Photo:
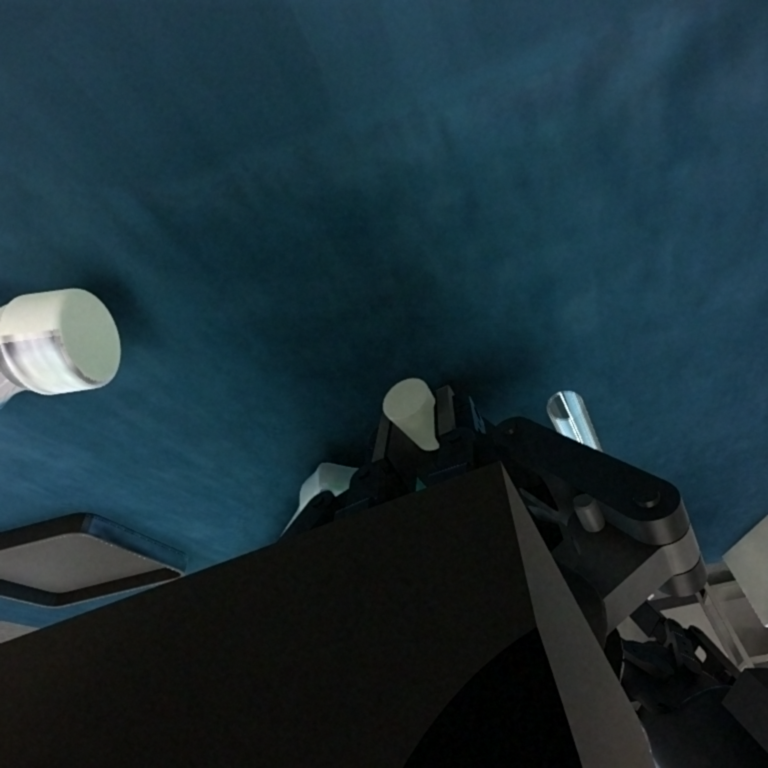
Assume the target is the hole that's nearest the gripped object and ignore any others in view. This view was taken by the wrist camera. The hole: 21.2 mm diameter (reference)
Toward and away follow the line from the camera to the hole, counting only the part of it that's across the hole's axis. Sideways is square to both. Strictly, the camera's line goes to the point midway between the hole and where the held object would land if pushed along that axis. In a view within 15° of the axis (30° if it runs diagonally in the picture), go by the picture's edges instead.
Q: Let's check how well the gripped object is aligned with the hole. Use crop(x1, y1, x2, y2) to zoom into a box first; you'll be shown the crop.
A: crop(380, 350, 520, 490)
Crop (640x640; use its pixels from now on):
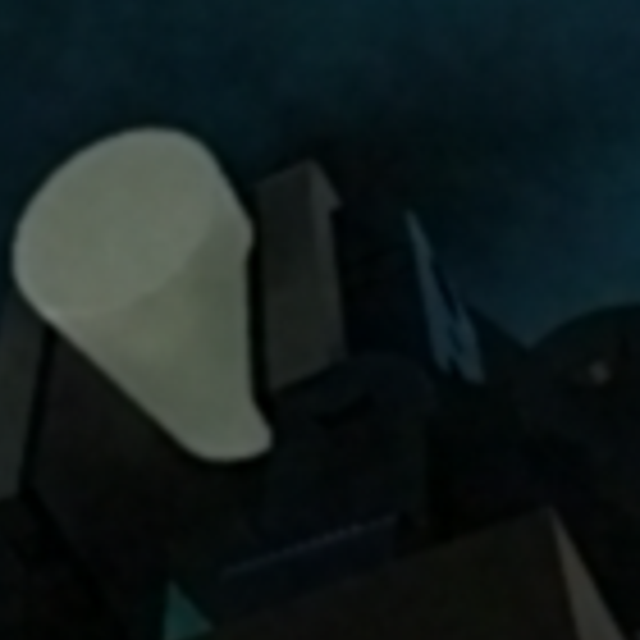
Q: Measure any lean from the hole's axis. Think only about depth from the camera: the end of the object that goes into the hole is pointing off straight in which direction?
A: Toward the camera
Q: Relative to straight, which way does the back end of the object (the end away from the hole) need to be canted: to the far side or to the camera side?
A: Camera side
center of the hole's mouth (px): x=324, y=462
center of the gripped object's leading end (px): x=246, y=388
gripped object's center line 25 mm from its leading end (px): x=124, y=233
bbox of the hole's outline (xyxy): [227, 367, 426, 561]
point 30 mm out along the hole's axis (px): x=191, y=314
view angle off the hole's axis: 35 degrees
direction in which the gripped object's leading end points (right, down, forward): [0.49, 0.61, 0.63]
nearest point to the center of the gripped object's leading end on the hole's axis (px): x=253, y=382
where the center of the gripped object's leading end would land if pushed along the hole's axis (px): x=318, y=467
